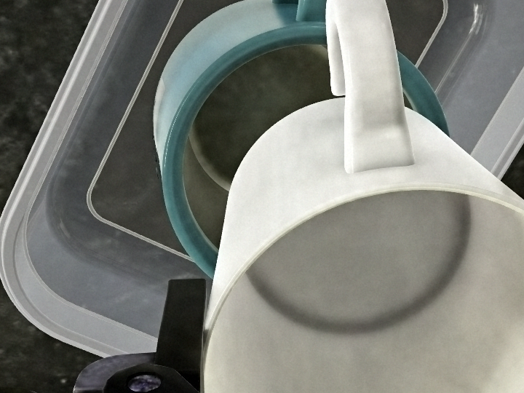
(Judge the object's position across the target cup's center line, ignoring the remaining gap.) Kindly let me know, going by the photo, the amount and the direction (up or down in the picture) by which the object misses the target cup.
Down, 7.4 mm
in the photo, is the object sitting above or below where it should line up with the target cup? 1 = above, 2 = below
2
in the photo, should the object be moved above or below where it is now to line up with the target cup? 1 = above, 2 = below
1
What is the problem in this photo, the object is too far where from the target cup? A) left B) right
B
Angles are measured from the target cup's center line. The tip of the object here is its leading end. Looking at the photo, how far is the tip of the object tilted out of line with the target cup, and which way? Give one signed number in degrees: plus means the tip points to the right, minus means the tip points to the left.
6°
